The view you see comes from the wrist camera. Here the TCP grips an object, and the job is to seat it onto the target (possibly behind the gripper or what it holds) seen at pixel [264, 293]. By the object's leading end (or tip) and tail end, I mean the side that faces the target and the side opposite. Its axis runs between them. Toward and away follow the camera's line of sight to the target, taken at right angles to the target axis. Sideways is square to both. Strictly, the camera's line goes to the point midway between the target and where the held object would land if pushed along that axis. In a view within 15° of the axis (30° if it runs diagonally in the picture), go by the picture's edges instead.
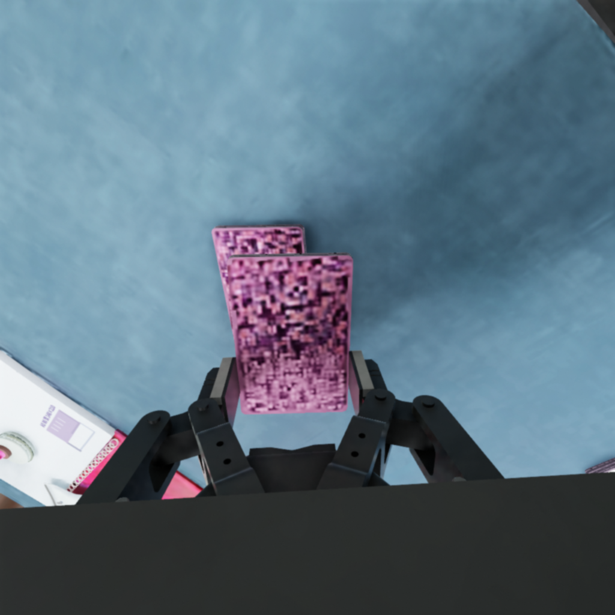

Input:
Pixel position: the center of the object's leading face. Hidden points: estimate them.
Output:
(292, 336)

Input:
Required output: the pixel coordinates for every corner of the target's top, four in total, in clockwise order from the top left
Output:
(210, 227), (302, 226), (313, 351), (234, 346)

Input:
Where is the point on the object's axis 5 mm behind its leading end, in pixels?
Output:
(292, 341)

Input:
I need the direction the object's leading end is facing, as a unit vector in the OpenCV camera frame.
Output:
[-0.03, -0.39, 0.92]

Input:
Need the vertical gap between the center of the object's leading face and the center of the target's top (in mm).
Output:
52.8 mm

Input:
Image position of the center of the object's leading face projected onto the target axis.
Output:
(235, 336)

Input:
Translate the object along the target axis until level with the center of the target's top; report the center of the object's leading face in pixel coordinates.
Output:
(312, 291)

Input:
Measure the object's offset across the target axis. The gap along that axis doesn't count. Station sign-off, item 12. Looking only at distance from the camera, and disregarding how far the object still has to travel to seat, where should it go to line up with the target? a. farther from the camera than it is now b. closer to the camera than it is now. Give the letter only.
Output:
a

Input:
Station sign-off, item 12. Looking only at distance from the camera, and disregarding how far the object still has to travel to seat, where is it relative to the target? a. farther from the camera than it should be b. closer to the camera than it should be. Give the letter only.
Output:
b

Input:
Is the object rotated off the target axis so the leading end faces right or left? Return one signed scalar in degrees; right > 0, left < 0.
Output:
-9.2

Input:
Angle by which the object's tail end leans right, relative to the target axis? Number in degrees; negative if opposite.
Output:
+9.2

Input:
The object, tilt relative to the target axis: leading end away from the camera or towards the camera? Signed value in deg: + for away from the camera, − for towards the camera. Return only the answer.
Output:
+12.7

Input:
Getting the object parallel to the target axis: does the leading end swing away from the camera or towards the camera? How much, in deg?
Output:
towards, 12.7 degrees

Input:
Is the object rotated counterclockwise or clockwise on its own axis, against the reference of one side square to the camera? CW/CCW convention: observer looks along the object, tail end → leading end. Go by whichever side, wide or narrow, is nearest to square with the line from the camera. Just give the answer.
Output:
counterclockwise

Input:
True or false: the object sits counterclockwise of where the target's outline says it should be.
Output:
False.
